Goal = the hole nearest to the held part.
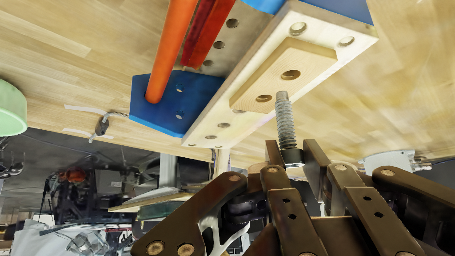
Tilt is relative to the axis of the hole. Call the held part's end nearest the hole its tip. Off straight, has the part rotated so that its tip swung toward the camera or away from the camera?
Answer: Toward the camera
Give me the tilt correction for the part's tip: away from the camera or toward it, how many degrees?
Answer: Away from the camera, 3.3°
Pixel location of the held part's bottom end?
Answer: [281, 92]
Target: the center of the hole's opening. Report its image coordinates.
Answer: [290, 75]
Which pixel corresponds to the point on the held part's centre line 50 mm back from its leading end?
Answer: [290, 164]
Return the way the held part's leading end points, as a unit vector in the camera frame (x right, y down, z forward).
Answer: [-0.05, -0.95, 0.31]
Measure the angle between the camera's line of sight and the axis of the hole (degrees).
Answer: 59.3°
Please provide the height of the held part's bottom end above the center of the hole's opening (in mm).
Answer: 12.4 mm
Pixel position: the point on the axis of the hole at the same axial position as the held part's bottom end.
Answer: [293, 91]
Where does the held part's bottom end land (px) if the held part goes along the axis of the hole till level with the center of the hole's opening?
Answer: [279, 77]
